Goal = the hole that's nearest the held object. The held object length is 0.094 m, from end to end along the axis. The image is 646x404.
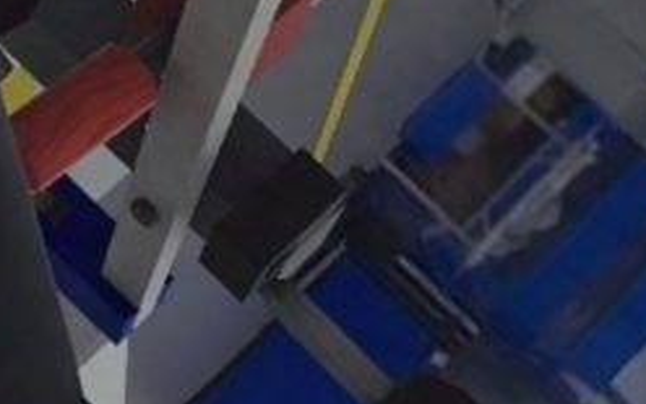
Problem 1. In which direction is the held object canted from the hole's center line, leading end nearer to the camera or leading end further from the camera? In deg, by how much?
1 degree further
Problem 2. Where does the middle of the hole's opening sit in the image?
[281, 260]
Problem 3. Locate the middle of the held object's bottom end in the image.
[269, 285]
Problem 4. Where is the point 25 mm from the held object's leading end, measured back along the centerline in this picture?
[325, 341]
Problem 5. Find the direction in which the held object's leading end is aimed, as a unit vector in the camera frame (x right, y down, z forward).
[-0.71, -0.70, 0.12]
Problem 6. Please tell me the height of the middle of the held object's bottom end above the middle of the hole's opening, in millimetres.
2.4
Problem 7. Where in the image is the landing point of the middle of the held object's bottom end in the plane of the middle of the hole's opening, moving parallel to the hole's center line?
[264, 280]
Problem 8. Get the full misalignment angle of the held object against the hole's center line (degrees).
2
